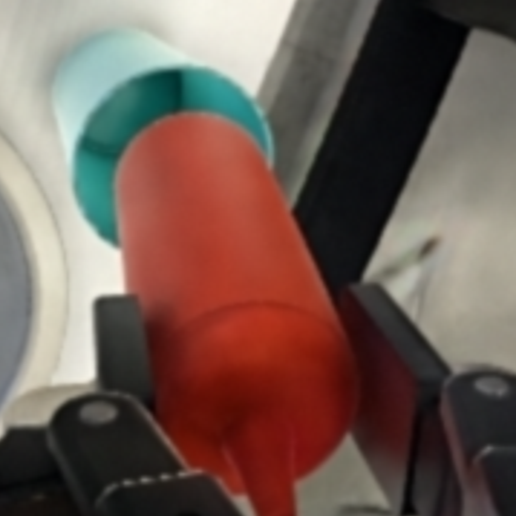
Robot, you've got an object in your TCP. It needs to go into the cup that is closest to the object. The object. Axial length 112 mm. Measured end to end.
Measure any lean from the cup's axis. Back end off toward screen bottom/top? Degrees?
Toward screen bottom, 4°

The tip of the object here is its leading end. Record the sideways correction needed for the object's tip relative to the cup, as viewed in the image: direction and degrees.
Left, 8°

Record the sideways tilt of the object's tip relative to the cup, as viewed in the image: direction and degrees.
Right, 8°
